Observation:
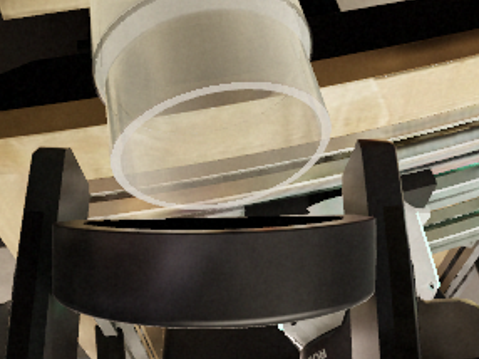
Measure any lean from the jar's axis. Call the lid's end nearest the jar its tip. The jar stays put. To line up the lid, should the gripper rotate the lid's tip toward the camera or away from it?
Rotate the tip 29° away from the camera.
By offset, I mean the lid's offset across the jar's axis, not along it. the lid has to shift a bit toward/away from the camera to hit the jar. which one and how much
away, 5.8 mm
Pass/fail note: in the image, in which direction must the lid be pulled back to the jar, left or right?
Right
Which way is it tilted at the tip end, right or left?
right
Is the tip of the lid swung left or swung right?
It's swung right.
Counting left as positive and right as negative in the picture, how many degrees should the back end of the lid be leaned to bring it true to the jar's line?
-10°
